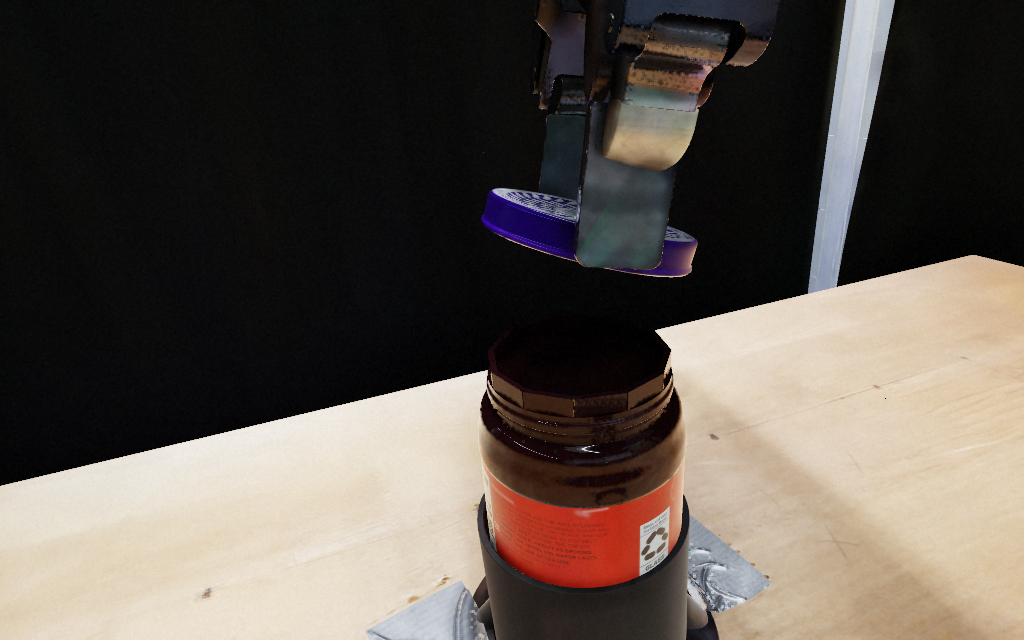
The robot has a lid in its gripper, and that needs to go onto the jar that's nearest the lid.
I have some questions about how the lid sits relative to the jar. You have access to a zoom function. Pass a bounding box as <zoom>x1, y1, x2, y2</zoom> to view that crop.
<zoom>420, 190, 740, 510</zoom>
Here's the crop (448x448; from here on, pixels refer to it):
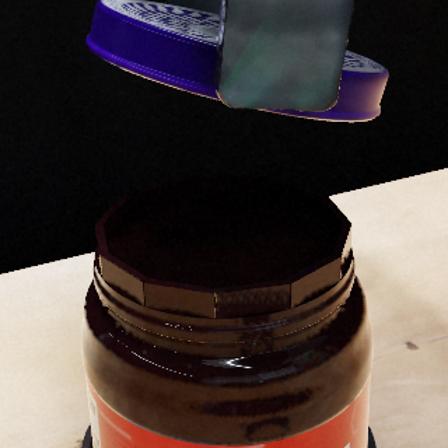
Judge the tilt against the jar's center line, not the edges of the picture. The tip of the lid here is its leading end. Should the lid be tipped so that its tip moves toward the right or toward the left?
Its tip should move toward the right.
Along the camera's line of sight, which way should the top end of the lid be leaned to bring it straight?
Toward the camera
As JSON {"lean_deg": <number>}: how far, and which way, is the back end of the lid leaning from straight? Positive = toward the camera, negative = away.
{"lean_deg": -7}
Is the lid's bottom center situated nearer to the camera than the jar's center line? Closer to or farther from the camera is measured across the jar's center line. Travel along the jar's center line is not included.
no
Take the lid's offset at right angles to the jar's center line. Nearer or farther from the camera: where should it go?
nearer
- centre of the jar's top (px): (219, 224)
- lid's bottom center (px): (230, 74)
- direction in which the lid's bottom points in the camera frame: [-0.21, 0.93, 0.31]
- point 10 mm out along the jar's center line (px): (218, 185)
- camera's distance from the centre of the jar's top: 18.0 cm
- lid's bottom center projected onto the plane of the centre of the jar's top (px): (233, 211)
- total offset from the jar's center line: 7 mm
